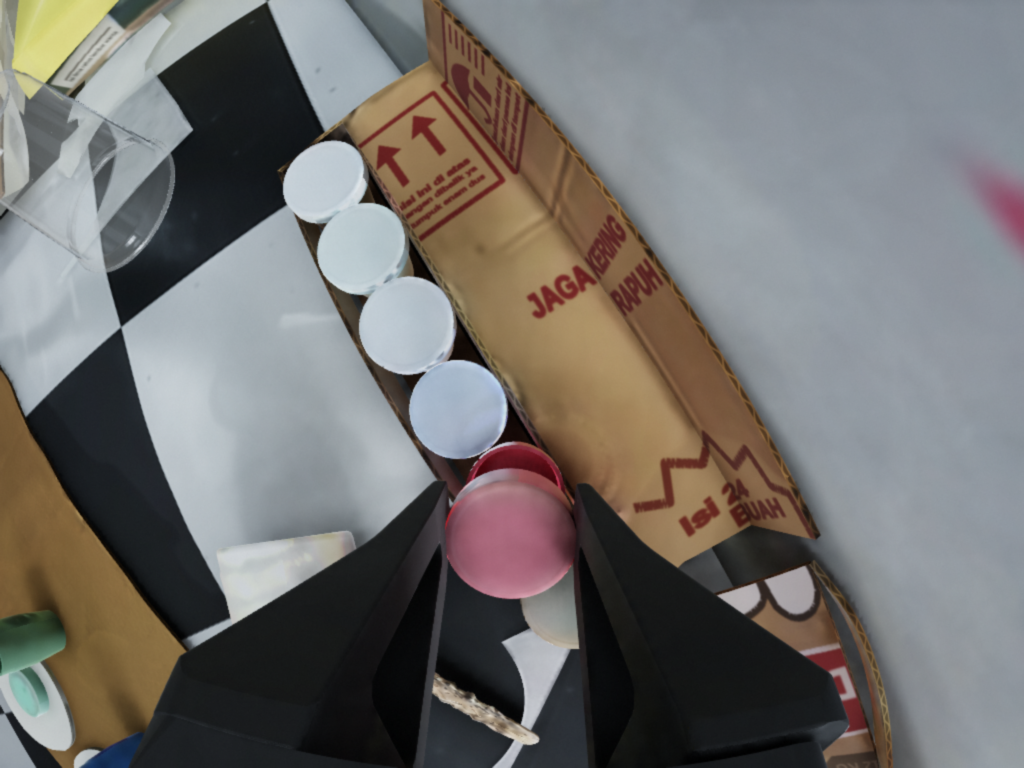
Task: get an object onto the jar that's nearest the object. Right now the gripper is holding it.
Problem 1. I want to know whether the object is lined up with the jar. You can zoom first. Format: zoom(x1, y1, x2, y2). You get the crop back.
zoom(340, 410, 590, 660)
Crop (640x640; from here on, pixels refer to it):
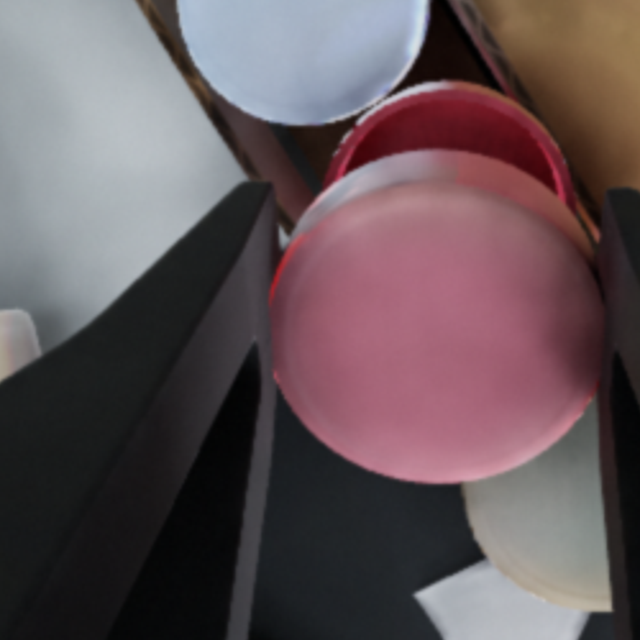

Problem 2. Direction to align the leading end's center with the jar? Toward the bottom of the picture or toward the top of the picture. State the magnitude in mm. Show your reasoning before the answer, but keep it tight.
Leading end at (439, 300), jar at (447, 217)
Gap along the axis ≈ 4.4 mm
Pushed straight on, it lands at (439, 292)
Its miss has a component of 75.3 px toward the bottom of the picture
Scale that way ≈ 10.12 px/mm
Offset = 75.3 / 10.12 = 7.4 mm
So: 7.4 mm up

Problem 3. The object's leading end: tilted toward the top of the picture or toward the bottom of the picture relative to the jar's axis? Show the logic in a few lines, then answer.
Leading end at (439, 300)
10 mm back along its center line: (436, 348)
If it were straight, that would be at (437, 321)
The difference has a component of 27.6 px toward the bottom of the picture
At about 11.17 px/mm, that's 27.6 / 11.17 = 2.5 mm
Its back end leans asin(2.5 / 10) = 14° that way, so its leading end points toward the top of the picture
So: Up

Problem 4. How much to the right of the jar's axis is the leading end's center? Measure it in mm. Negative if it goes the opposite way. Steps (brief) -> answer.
Leading end at (439, 300), jar at (447, 217)
Gap along the axis ≈ 4.4 mm
Pushed straight on, it lands at (439, 292)
Its miss has a component of 8.2 px left
Scale that way ≈ 10.33 px/mm
Offset = 8.2 / 10.33 = 0.8 mm
So: -0.8

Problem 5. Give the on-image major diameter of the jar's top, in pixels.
259

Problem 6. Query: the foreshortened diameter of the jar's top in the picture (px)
251

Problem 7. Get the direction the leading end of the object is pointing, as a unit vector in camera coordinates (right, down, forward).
[0.02, -0.15, 0.99]

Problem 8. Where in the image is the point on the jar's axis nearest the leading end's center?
(447, 223)
